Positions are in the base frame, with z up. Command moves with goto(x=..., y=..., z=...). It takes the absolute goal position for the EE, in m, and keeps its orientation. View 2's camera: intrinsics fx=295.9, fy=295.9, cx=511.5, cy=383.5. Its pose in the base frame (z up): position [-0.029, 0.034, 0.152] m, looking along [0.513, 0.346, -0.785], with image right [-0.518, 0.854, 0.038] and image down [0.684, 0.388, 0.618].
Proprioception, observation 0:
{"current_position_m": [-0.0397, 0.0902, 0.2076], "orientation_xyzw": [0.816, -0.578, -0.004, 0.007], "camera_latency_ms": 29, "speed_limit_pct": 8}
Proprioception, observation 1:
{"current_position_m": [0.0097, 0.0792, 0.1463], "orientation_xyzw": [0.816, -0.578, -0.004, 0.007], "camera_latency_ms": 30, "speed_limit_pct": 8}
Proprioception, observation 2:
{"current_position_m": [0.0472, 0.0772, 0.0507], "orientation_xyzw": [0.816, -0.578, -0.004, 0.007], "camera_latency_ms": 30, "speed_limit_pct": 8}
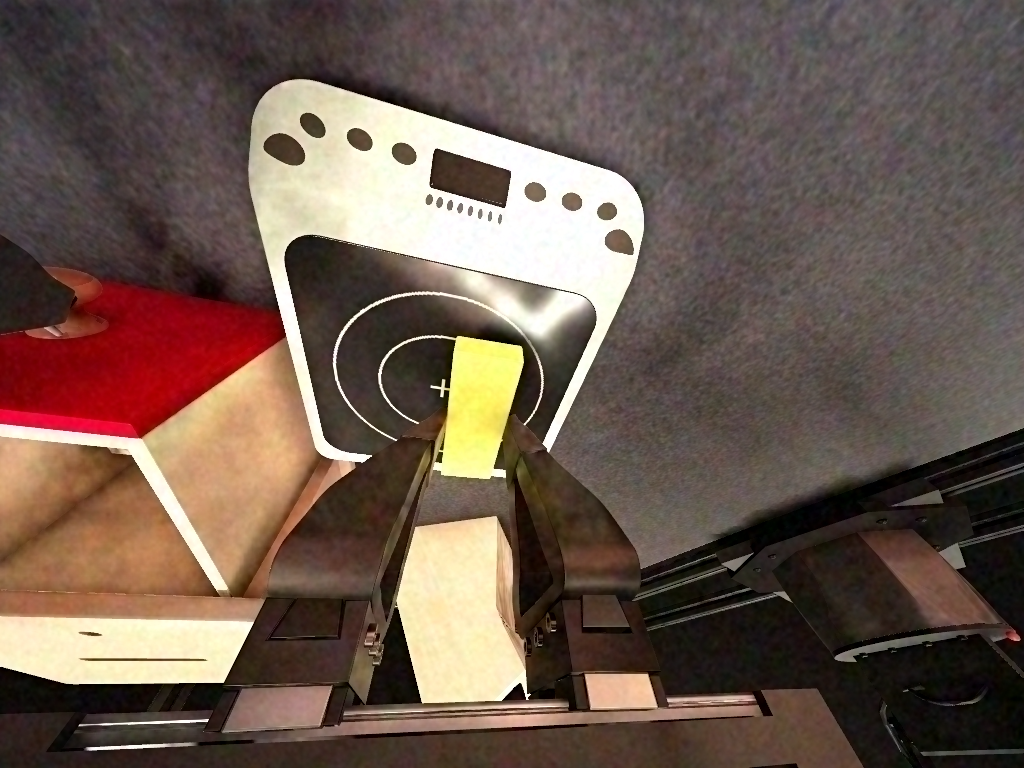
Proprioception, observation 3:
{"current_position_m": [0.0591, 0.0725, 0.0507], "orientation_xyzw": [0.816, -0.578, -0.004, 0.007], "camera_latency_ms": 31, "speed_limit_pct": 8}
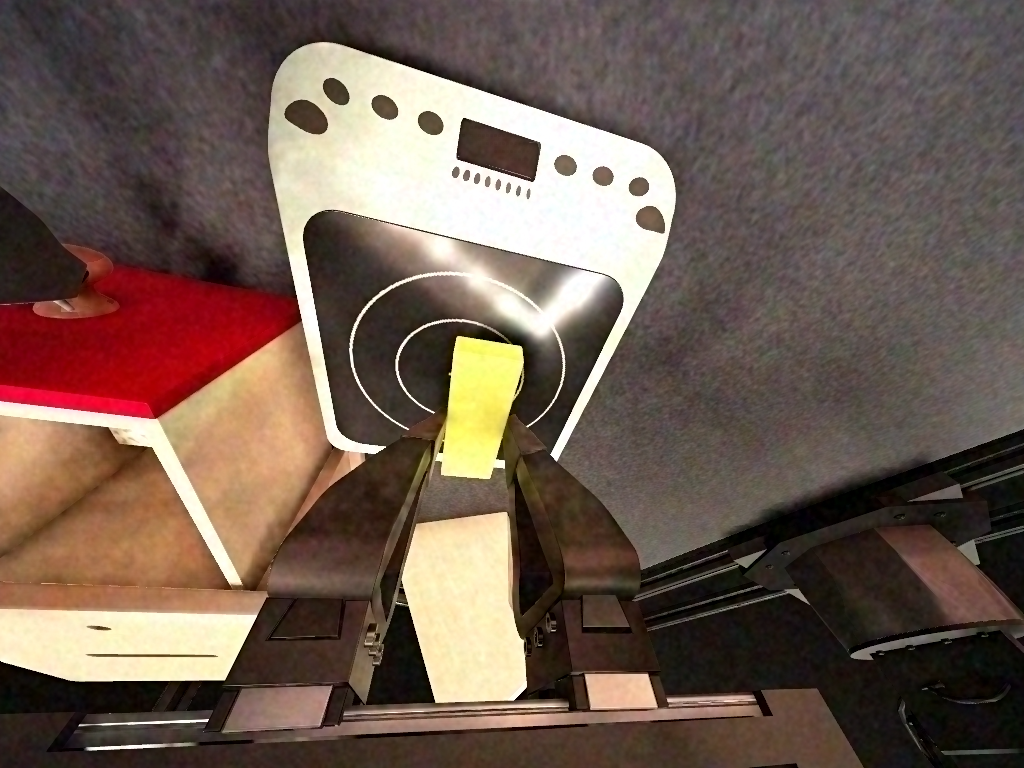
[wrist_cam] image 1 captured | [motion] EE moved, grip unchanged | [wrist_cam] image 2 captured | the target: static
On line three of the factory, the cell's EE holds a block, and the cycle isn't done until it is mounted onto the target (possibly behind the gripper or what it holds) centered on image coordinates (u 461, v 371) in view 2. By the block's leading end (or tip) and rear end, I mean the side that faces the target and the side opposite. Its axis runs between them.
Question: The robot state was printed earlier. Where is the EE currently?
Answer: [0.0591, 0.0725, 0.0507]

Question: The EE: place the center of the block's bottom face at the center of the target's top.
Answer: goto(x=0.0525, y=0.0600, z=0.0358)

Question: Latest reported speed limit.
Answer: 8%

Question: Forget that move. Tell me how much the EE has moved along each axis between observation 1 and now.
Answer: [0.0494, -0.0067, -0.0956]
